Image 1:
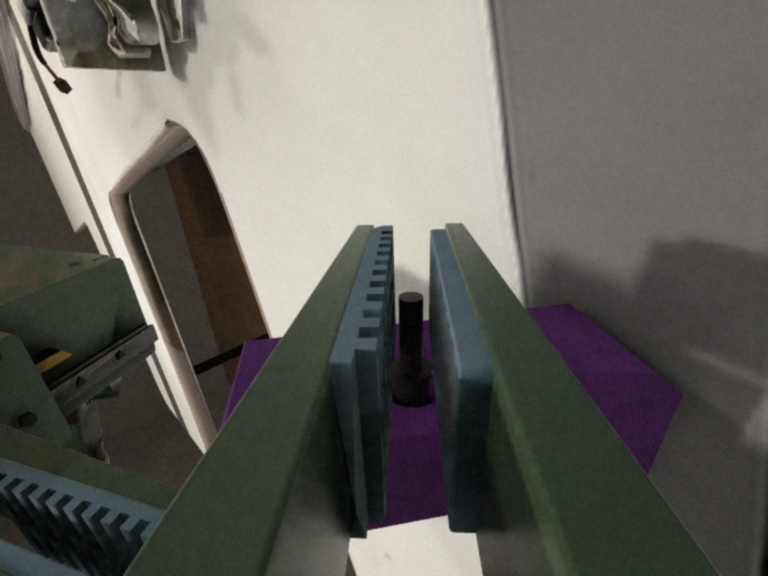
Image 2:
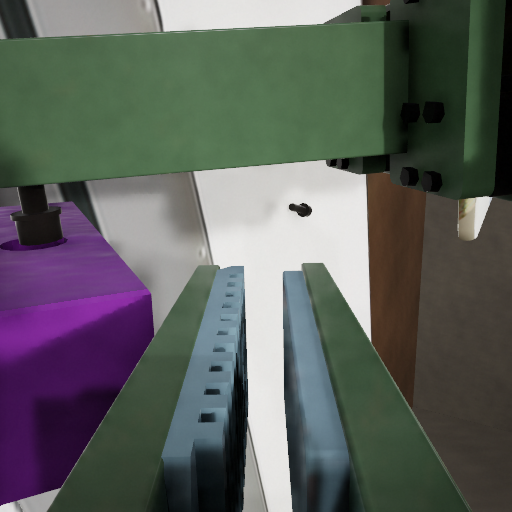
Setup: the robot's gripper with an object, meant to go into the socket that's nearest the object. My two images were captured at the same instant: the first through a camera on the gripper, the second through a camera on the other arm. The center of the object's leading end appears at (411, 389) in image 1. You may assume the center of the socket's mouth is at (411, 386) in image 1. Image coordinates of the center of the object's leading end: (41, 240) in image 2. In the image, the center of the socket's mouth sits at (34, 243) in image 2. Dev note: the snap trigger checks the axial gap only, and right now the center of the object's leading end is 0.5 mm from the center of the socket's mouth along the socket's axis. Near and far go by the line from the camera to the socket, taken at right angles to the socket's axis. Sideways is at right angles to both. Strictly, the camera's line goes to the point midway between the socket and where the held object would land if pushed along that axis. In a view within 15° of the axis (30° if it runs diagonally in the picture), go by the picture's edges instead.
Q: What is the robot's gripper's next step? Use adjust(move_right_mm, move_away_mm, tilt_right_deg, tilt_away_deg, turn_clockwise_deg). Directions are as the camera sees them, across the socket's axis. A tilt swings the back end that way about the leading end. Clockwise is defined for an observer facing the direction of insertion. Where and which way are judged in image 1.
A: adjust(0.1, 1.6, 0, -4, 0)

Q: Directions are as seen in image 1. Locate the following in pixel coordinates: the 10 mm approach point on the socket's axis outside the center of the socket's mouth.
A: (412, 351)

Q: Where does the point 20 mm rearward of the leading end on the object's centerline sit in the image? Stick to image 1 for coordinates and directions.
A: (410, 309)

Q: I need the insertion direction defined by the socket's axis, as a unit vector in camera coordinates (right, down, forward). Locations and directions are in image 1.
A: [0.03, 0.89, 0.46]

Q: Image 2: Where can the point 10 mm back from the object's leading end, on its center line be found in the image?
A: (31, 191)

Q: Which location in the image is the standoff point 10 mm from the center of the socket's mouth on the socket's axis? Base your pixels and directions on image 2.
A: (27, 193)

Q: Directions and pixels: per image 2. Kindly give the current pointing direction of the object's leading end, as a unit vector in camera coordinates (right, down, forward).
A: [0.09, 0.96, 0.28]

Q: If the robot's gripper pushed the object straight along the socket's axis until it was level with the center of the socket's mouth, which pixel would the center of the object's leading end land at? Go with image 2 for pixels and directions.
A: (42, 242)

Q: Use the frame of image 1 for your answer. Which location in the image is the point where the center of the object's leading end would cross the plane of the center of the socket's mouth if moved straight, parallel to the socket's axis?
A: (411, 391)
